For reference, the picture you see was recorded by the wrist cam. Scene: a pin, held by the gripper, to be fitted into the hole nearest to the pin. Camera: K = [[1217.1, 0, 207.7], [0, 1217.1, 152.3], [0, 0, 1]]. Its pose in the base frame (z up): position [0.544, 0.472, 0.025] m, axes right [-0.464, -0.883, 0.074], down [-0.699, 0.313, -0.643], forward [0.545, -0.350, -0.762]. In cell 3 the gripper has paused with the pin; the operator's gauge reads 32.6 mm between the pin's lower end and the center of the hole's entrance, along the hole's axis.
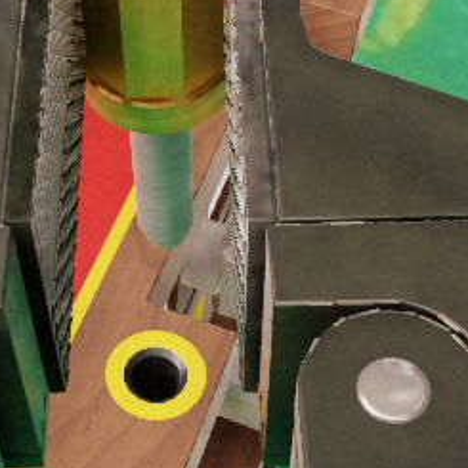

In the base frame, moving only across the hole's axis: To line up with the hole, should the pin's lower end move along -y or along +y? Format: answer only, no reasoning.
-y
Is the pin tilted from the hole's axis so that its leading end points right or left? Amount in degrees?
5° right
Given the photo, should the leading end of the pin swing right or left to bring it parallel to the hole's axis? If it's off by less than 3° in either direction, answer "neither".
left
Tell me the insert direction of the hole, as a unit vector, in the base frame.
[0.00, 0.00, -1.00]
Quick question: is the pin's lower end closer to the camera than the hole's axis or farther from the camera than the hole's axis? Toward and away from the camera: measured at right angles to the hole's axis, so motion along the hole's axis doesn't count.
closer
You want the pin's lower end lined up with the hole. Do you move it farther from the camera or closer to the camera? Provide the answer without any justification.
farther
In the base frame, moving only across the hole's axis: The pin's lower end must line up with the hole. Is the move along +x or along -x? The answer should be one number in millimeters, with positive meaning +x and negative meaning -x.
1
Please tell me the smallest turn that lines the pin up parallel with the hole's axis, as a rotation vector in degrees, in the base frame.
[4, -2, 0]
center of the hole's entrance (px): (155, 374)
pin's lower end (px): (166, 234)
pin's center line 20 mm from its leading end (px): (159, 109)
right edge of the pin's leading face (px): (189, 235)
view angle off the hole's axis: 30°
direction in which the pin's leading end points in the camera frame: [0.01, 0.65, 0.76]
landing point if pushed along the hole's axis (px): (154, 385)
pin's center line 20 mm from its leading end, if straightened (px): (176, 110)
